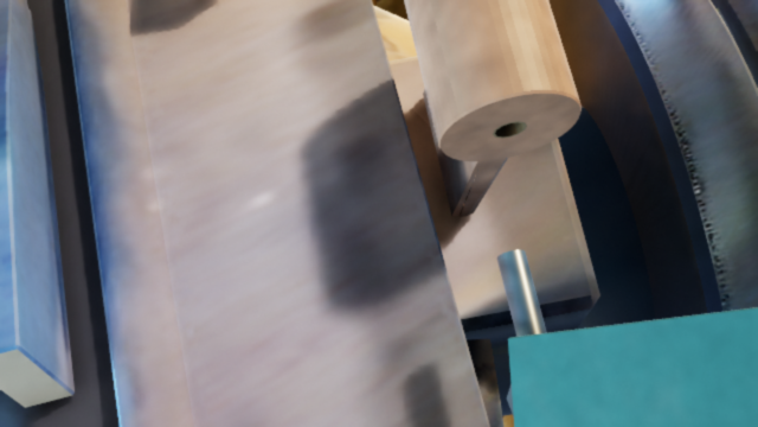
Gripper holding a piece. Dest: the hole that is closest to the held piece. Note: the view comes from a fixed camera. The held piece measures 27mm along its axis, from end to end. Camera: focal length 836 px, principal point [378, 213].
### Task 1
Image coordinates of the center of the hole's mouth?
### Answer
[509, 129]

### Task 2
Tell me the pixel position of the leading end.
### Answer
[510, 254]

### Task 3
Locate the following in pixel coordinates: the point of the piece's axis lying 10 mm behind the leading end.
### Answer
[522, 300]

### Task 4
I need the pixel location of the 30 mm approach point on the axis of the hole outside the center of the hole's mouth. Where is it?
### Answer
[545, 258]

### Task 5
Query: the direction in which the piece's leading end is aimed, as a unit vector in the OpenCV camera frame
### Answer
[-0.19, -0.92, 0.34]

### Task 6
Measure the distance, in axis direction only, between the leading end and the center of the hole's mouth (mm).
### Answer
27.5

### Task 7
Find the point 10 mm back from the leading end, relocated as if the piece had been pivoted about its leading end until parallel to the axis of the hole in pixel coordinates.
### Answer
[522, 300]

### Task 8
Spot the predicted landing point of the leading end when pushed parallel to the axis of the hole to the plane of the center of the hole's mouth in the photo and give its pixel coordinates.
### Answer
[480, 137]

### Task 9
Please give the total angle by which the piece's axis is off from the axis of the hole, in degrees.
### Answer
0.1
